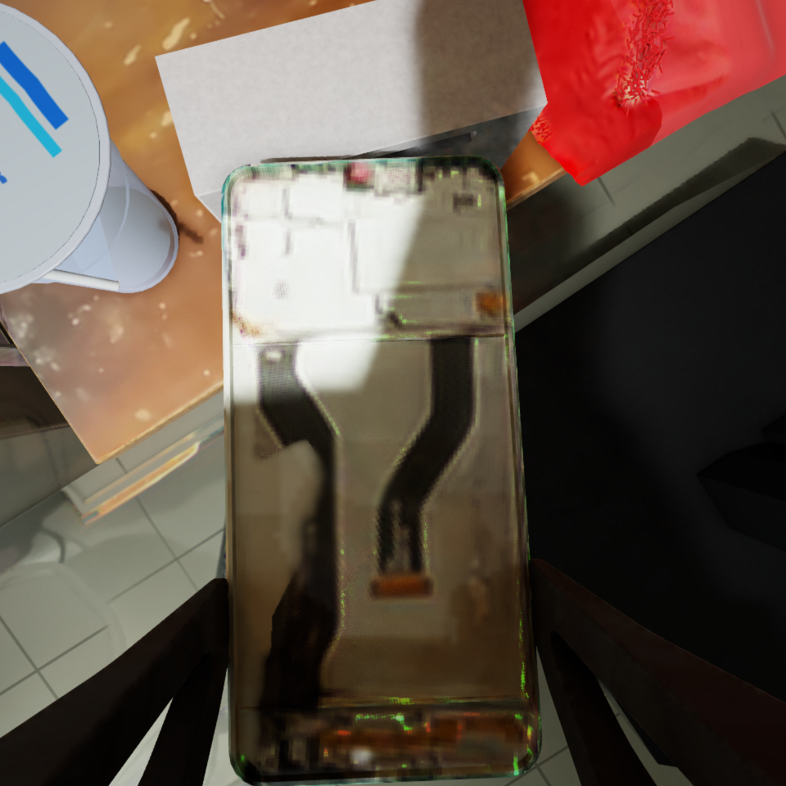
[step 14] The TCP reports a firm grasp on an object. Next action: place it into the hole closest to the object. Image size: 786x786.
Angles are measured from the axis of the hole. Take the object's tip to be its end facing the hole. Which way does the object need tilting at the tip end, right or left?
Left

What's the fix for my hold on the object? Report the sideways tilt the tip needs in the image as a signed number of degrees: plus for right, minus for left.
-12°

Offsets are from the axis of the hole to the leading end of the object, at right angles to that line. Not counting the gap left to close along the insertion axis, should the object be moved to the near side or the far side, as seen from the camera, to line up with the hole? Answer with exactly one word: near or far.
far

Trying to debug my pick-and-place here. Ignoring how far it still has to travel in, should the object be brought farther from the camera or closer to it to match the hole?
Farther

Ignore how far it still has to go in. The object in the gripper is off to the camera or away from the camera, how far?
To the camera, 22.1 mm.

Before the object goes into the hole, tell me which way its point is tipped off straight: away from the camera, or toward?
Away

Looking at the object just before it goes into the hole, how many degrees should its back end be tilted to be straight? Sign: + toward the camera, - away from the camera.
-9°
